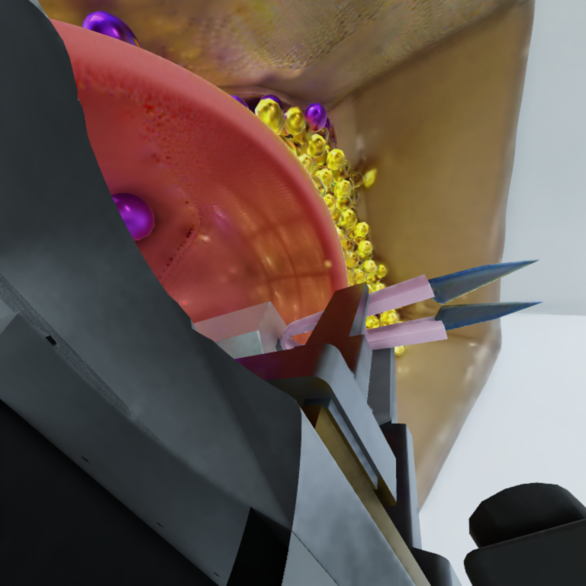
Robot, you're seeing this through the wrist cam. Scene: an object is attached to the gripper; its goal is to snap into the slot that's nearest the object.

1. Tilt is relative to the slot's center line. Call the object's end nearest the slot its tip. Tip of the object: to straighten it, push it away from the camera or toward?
Toward
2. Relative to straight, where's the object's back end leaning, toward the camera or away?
It's leaning toward the camera.
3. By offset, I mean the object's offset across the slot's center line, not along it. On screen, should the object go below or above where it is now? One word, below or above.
below
